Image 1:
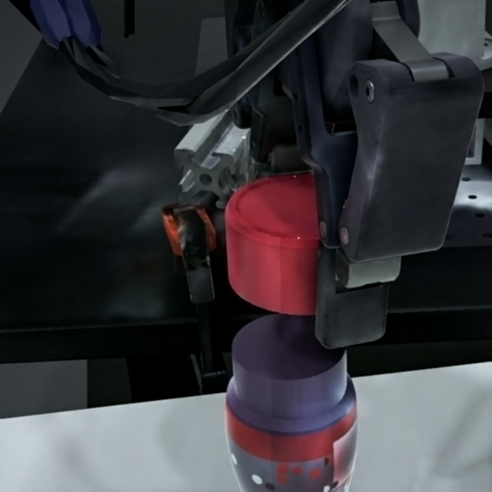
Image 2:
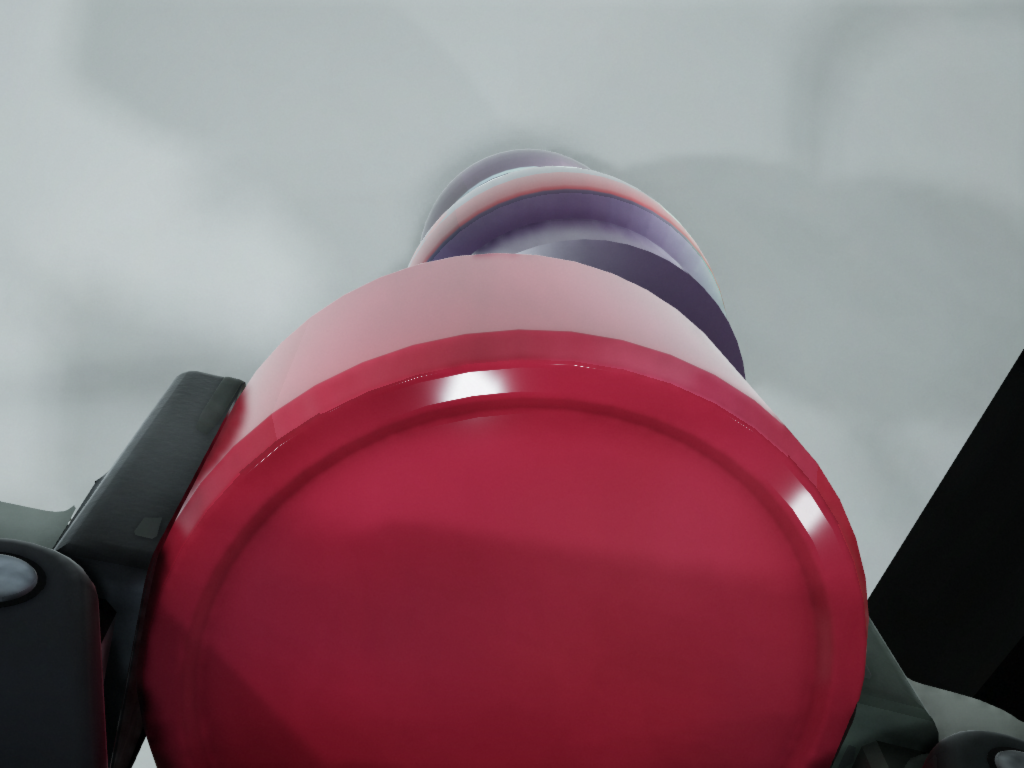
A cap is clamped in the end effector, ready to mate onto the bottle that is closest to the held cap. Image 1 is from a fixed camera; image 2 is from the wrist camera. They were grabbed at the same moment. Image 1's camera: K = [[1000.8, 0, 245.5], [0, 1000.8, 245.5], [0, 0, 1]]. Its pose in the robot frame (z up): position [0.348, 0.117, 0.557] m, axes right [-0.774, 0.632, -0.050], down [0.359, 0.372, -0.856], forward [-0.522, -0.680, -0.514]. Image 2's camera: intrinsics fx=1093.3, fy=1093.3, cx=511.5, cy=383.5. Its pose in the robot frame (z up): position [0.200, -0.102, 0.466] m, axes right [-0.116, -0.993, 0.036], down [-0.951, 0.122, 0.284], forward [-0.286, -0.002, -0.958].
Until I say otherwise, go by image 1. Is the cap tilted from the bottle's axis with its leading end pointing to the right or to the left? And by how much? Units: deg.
Left, 1°
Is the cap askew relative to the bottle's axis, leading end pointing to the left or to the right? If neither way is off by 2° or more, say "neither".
neither
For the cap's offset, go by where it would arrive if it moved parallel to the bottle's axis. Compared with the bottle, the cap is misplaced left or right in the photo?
Right
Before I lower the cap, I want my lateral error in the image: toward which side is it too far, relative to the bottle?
The right.
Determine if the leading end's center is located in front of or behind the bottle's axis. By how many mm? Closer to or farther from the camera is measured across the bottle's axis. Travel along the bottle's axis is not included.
In front, 9.8 mm
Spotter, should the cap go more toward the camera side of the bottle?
No
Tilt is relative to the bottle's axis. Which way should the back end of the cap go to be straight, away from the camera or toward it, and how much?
Toward the camera, 3 degrees.
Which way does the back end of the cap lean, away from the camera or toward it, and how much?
Away from the camera, 3 degrees.
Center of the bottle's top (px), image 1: [288, 344]
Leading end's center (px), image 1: [304, 275]
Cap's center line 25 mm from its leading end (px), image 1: [304, 209]
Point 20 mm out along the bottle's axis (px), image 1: [287, 299]
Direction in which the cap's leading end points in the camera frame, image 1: [0.03, 0.88, 0.47]
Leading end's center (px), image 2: [490, 521]
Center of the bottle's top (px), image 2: [579, 405]
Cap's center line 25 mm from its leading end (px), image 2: [508, 678]
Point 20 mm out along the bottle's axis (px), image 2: [597, 462]
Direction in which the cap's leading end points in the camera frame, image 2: [-0.07, -0.33, 0.94]
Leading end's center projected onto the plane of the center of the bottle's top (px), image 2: [485, 404]
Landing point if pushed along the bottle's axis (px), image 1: [306, 360]
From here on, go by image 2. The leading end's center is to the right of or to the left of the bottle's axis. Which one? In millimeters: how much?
Left, 11.4 mm
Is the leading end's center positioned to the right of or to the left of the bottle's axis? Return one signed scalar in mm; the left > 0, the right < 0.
11.4
